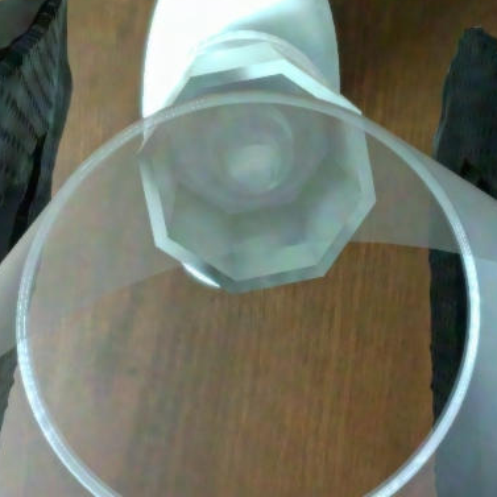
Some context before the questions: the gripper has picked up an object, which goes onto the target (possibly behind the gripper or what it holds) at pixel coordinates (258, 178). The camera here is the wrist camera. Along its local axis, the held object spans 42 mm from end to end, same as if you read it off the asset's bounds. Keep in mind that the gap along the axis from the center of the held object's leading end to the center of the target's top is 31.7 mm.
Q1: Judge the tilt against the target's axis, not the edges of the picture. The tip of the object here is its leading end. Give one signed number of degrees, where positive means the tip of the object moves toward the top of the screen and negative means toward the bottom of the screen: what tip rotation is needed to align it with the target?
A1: 3
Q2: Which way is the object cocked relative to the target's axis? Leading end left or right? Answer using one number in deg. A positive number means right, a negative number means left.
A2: -1
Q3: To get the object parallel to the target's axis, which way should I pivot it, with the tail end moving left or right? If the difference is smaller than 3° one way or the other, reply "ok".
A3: ok
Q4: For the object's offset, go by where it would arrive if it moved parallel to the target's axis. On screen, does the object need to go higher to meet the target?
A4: Yes
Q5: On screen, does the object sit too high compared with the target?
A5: No
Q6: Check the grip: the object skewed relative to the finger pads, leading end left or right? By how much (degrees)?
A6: 1° right
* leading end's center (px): (254, 320)
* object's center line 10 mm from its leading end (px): (265, 386)
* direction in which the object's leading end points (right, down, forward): [-0.09, -0.06, 0.99]
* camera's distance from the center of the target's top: 8.6 cm
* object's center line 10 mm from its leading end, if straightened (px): (263, 395)
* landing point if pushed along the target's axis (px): (238, 197)
